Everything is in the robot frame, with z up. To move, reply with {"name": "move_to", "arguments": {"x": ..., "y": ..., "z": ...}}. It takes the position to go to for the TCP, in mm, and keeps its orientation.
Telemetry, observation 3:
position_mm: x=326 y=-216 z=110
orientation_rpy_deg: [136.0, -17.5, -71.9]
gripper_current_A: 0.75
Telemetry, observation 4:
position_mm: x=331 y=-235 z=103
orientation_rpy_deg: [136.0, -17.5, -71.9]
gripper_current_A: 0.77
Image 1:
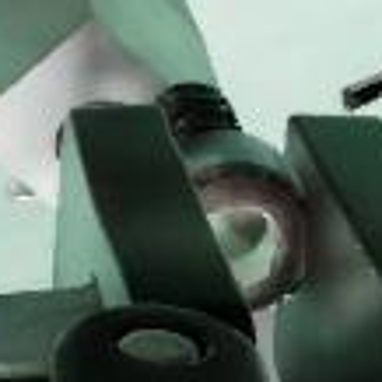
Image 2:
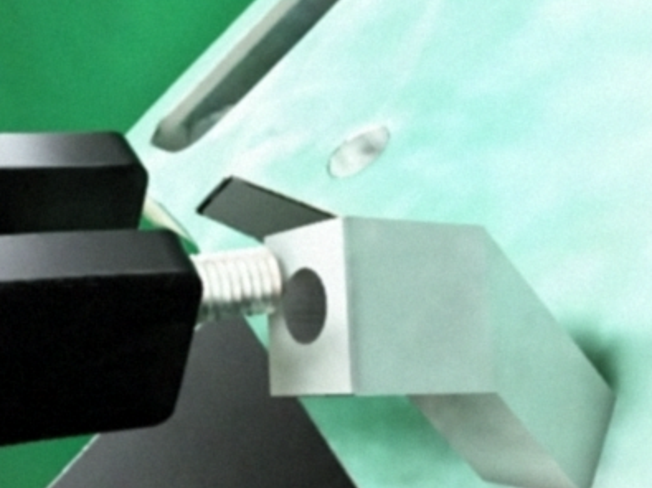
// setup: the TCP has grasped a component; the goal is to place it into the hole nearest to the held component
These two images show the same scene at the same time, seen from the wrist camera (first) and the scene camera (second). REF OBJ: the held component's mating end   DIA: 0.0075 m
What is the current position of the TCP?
x=331 y=-235 z=103

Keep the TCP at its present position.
{"name": "move_to", "arguments": {"x": 331, "y": -235, "z": 103}}
